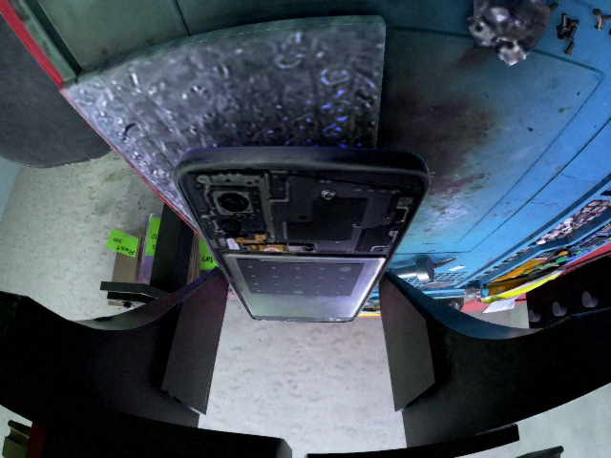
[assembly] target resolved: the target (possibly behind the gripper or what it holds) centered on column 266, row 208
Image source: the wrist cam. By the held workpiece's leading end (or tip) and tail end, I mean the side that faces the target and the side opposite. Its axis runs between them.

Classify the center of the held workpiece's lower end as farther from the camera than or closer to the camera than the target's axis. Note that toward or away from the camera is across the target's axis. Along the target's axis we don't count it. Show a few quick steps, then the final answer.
Leading end at (302, 267), target at (266, 208)
Gap along the axis ≈ 20.8 mm
Pushed straight on, it lands at (303, 227)
Its miss has a component of 17.5 px farther from the camera
Scale that way ≈ 0.86 px/mm
Offset = 17.5 / 0.86 = 20.3 mm
Final answer: Farther
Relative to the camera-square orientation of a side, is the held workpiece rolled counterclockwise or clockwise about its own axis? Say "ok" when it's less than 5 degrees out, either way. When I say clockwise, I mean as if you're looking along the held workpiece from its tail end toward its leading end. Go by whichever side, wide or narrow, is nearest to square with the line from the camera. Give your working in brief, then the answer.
Across its leading end, its midline runs from (226, 265) to (378, 268)
Square to the camera, that would run from (226, 264) to (377, 268)
So it's rolled about 1° counterclockwise
Final answer: ok
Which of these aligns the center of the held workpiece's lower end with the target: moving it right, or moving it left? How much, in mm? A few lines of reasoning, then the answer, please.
Leading end at (302, 267), target at (266, 208)
Gap along the axis ≈ 20.8 mm
Pushed straight on, it lands at (303, 227)
Its miss has a component of 37.3 px right
Scale that way ≈ 2.13 px/mm
Offset = 37.3 / 2.13 = 17.5 mm
Final answer: Left, 17.5 mm
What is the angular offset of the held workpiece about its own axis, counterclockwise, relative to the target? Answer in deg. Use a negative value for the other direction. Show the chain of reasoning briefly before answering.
Across its leading end, its midline runs from (226, 265) to (378, 268)
Matched to the target, that would run from (229, 269) to (379, 264)
So it's rolled about 7° clockwise
Final answer: -7
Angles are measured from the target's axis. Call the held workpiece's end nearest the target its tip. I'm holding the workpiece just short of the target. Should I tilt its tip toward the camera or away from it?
Toward the camera.
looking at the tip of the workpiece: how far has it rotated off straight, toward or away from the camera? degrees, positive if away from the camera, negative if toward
+9°
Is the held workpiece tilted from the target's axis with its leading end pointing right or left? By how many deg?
Right, 1 degree
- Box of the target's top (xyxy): [53, 19, 388, 262]
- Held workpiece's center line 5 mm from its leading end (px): (302, 277)
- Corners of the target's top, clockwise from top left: (53, 89), (388, 19), (361, 261), (234, 262)
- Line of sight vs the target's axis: 64 degrees
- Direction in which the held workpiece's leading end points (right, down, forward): [0.02, -0.86, 0.51]
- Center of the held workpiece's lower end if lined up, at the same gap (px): (263, 253)
